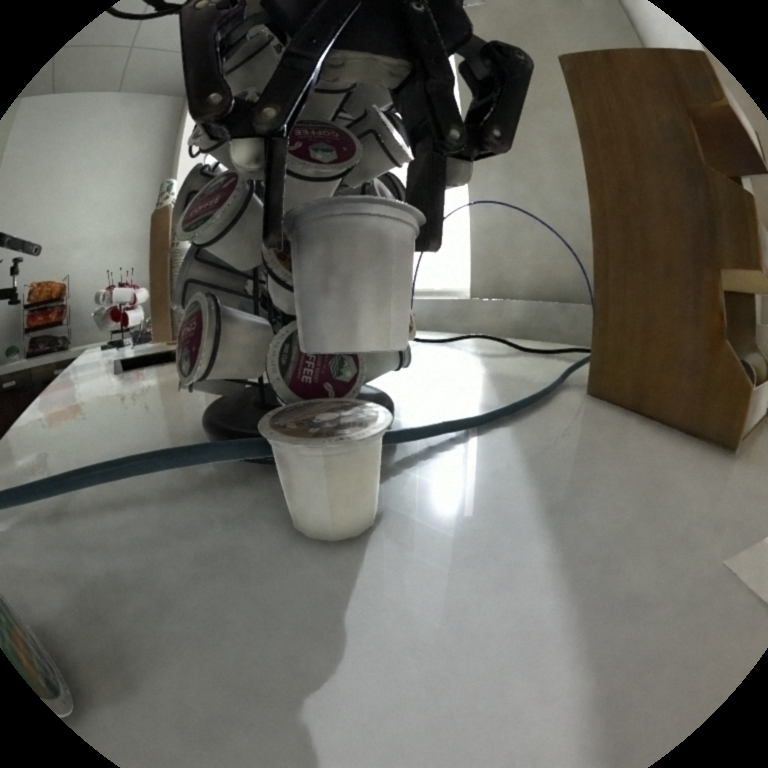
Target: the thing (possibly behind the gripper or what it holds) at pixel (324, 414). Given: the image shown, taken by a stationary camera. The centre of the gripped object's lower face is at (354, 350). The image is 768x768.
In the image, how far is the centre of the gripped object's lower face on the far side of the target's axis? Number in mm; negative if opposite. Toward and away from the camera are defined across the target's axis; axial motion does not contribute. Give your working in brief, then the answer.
Bottom at (354, 350), target at (324, 414)
Gap along the axis ≈ 24.4 mm
Pushed straight on, it lands at (356, 417)
Its miss has a component of 4.3 px to the near side
Scale that way ≈ 0.91 px/mm
Offset = 4.3 / 0.91 = 4.7 mm
Answer: -4.7

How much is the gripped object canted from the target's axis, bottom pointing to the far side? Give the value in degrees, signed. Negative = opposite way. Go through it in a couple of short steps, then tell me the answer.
If it were straight, the gripped object would be seen about 82° from end-on
It's seen about 87° from end-on
Its back end leans 87 - 82 = 5° to the far side, so its bottom points to the near side
Answer: -5

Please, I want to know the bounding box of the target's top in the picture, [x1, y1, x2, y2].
[258, 396, 391, 442]

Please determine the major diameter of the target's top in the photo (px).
134

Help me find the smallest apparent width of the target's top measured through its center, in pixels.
46

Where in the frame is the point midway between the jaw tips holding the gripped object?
(351, 253)

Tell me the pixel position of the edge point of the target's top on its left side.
(259, 417)

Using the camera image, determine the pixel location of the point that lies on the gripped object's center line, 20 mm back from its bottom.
(353, 292)

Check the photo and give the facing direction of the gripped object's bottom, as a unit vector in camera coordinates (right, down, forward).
[0.02, 0.99, 0.16]
